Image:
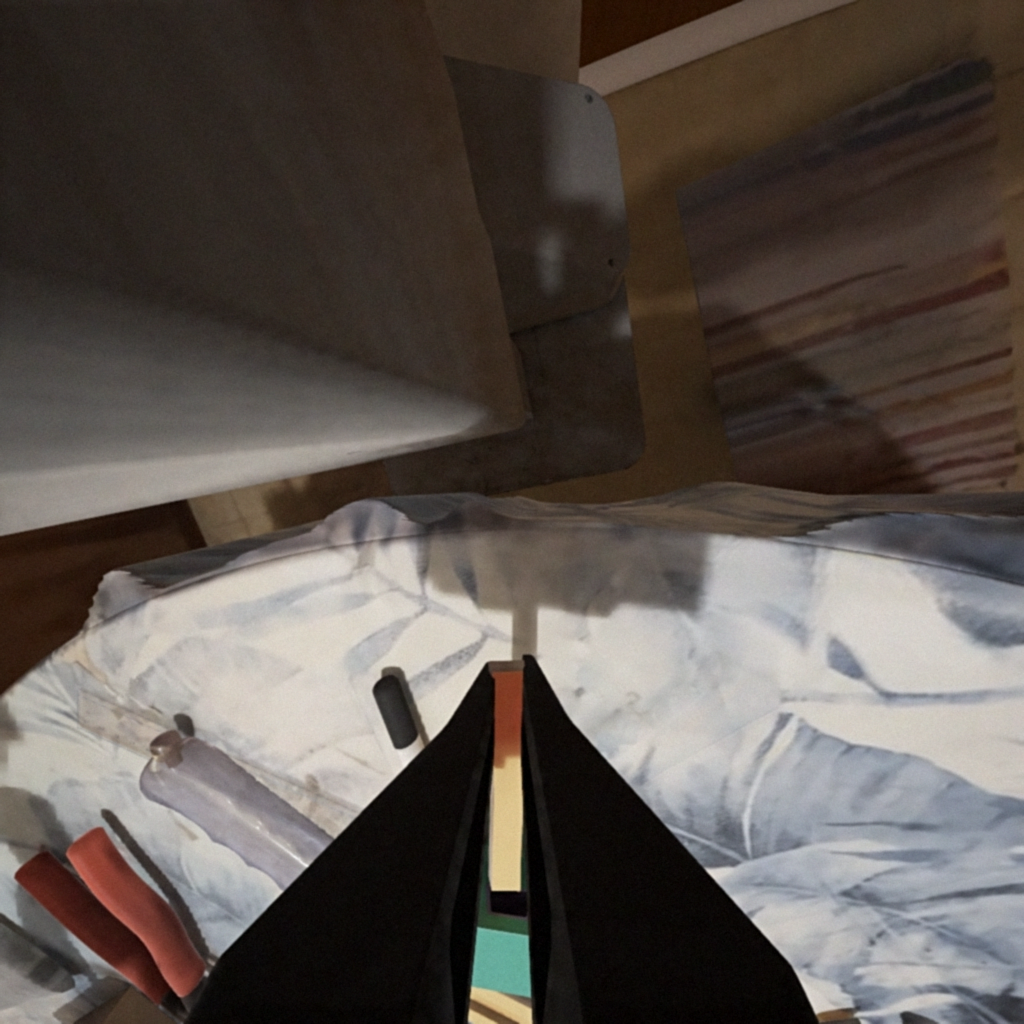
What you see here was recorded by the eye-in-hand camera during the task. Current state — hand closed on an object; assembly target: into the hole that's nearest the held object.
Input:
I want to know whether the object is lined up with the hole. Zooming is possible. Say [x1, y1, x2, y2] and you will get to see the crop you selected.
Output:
[450, 780, 650, 980]
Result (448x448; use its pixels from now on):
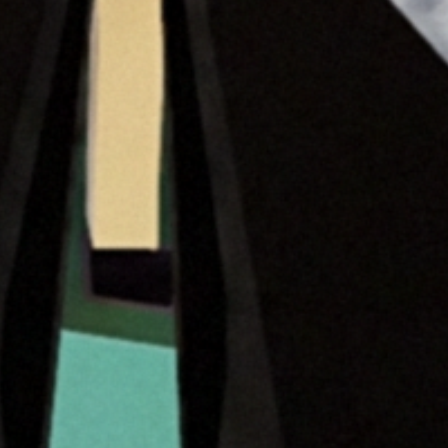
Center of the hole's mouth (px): (128, 272)
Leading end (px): (121, 232)
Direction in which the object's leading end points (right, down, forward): [-0.01, 0.94, 0.33]
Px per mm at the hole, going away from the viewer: 8.5
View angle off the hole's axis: 28°
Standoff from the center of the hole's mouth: 4.5 mm
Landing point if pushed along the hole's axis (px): (121, 253)
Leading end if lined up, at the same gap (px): (128, 251)
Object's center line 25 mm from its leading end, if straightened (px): (120, 111)
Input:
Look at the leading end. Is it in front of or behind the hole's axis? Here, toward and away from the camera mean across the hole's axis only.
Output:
Behind
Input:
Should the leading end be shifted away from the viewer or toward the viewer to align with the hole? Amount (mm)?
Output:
2.3 mm toward
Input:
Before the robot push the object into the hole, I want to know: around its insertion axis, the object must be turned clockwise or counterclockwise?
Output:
Clockwise
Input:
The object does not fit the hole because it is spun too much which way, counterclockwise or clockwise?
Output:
counterclockwise
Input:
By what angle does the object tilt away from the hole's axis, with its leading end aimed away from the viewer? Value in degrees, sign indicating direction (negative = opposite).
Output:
5
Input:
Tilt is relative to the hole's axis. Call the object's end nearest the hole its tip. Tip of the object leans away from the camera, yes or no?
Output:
Yes
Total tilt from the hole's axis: 5°
